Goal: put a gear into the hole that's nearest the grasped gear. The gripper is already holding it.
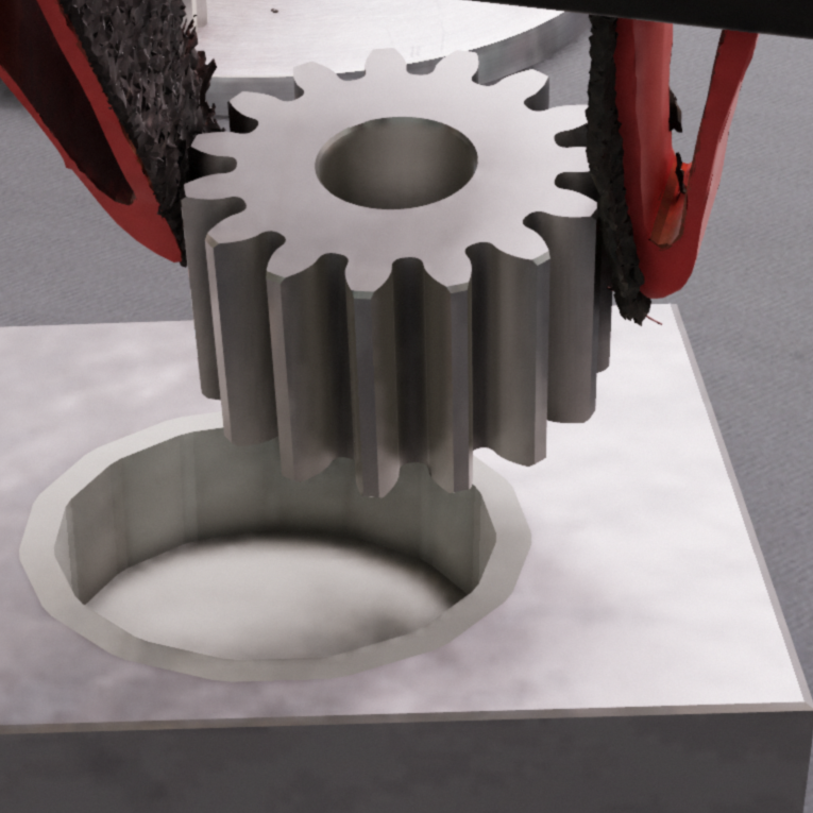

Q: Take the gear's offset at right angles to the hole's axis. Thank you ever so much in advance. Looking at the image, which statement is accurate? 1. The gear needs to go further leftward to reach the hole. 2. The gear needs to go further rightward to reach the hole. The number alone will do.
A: 1
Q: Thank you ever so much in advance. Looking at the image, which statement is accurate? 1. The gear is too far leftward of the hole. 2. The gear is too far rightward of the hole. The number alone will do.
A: 2
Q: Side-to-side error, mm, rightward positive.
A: 13.9 mm
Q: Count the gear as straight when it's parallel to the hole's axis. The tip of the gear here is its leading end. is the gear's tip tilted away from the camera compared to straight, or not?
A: yes
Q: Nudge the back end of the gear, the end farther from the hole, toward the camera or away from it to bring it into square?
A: Away from it
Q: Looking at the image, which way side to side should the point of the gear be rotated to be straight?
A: Left
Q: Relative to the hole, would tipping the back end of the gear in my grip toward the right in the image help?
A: Yes
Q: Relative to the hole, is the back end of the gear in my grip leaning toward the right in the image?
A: No
